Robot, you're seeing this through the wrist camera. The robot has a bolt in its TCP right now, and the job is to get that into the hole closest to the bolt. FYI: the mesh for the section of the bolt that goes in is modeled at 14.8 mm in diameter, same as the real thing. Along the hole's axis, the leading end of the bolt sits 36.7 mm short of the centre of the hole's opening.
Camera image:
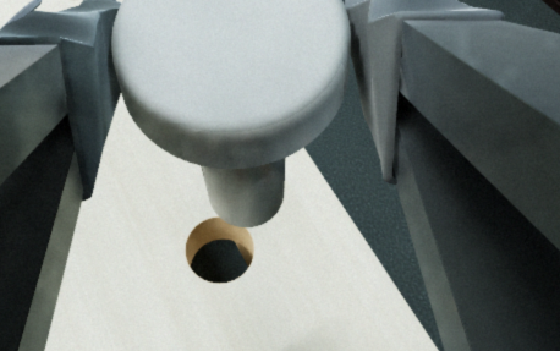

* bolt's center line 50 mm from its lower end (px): (231, 45)
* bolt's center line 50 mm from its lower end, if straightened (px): (234, 30)
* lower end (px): (246, 192)
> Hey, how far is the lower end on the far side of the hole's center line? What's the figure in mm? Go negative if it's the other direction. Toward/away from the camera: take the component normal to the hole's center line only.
-5.5
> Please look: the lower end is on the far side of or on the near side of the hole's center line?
near side
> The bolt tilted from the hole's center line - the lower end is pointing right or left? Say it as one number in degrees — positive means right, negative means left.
1
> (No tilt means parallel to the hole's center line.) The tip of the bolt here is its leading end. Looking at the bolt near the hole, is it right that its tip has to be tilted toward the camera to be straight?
Yes
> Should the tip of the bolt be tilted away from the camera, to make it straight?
No
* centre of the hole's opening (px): (219, 249)
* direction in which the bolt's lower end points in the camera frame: [0.10, 0.62, 0.78]
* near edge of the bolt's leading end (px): (250, 228)
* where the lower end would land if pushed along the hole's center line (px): (251, 269)
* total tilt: 3°
